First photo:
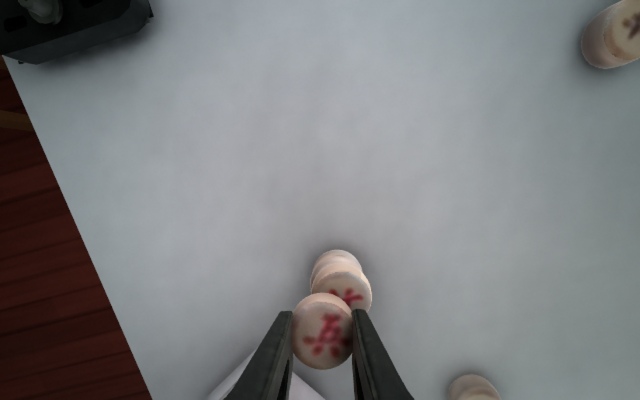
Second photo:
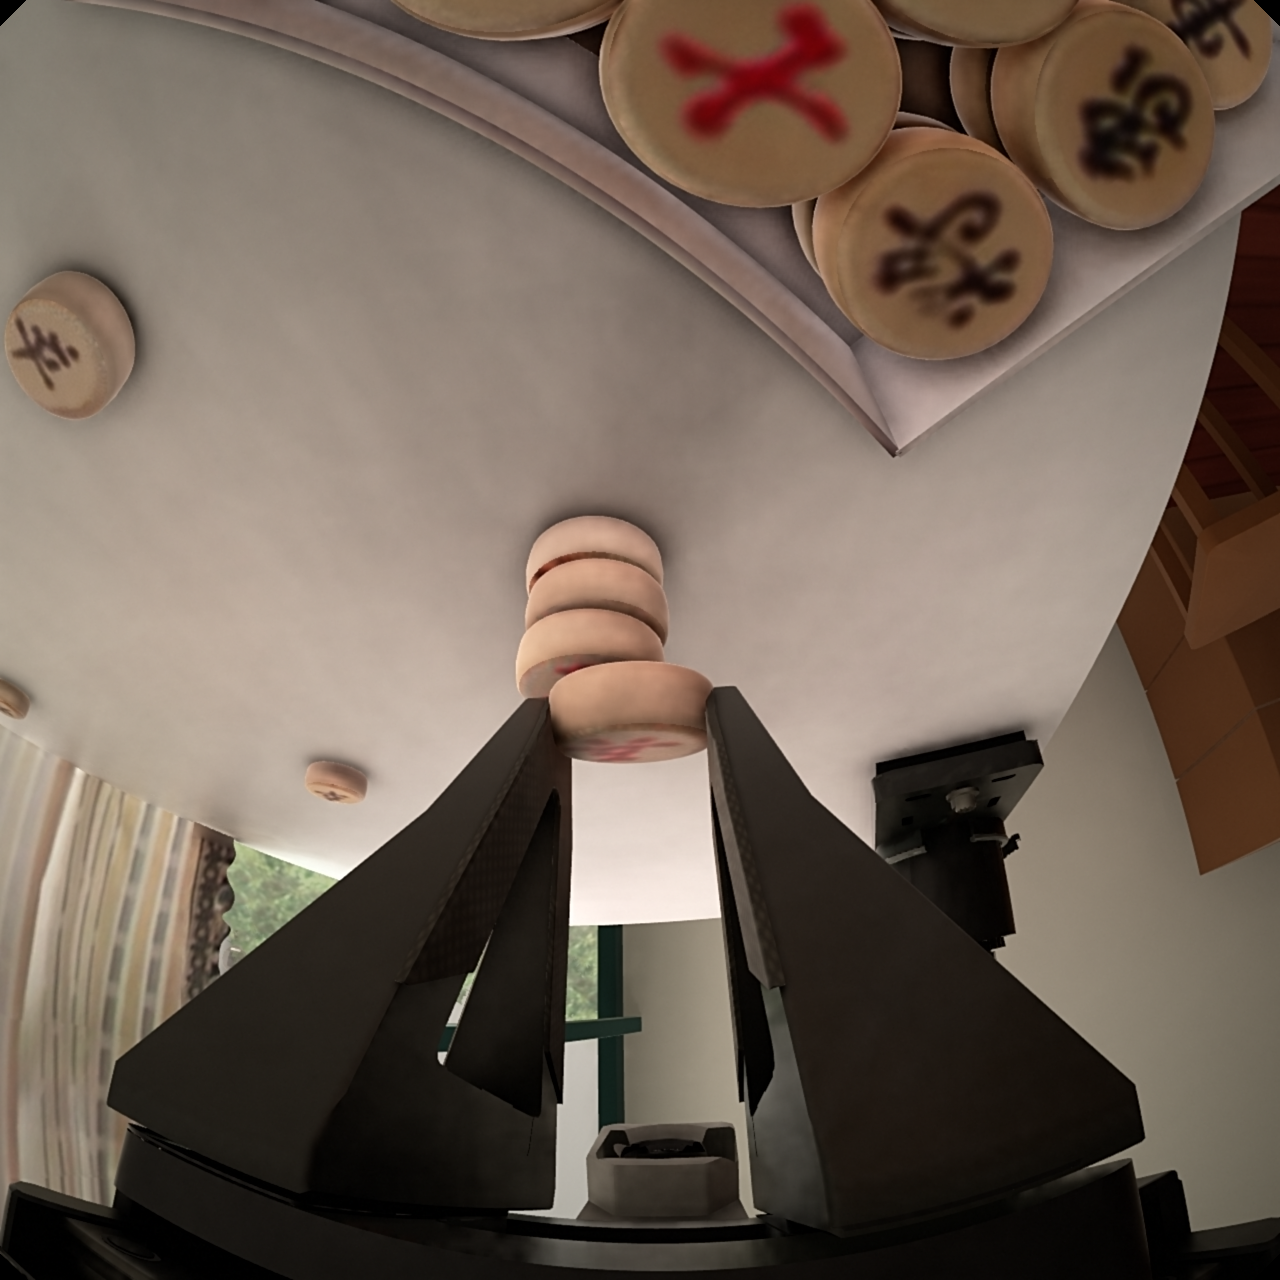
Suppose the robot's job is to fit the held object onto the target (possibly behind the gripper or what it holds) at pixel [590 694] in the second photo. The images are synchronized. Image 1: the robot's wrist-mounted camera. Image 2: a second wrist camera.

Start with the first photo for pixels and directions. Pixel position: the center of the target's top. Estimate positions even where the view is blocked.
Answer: [341, 300]
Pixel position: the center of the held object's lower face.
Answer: [322, 323]
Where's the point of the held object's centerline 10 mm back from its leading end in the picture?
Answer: [322, 336]
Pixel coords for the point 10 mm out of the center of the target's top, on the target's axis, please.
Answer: [343, 315]
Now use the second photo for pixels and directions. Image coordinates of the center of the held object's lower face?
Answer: [631, 687]
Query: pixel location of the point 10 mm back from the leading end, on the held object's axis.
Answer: [634, 748]
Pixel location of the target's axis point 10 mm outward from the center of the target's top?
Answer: [588, 747]
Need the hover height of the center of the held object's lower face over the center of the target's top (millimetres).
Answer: 3.5 mm
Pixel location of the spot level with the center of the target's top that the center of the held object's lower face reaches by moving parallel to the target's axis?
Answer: [631, 668]
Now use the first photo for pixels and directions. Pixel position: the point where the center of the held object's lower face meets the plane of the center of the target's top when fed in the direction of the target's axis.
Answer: [322, 317]
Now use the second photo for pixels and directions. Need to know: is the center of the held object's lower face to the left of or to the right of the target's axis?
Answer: right
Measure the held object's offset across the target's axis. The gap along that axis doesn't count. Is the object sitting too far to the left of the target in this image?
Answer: No
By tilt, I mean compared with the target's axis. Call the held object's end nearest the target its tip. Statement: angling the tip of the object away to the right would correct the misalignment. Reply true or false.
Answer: true
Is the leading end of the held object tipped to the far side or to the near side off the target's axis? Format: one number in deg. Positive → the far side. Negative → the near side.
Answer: -10
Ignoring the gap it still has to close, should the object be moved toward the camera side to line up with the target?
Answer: No
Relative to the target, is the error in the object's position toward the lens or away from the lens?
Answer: Toward the lens
